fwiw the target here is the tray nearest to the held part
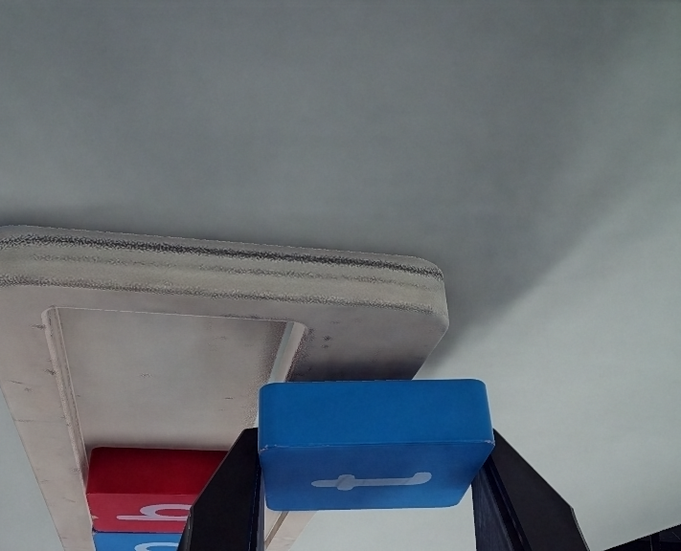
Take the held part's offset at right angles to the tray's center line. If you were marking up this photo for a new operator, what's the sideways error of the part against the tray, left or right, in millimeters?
Right, 31 mm
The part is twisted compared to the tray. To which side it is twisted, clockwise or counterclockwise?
Counterclockwise
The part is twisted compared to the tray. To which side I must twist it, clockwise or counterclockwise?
Clockwise
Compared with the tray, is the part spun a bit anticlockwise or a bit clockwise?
anticlockwise
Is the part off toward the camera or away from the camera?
toward the camera
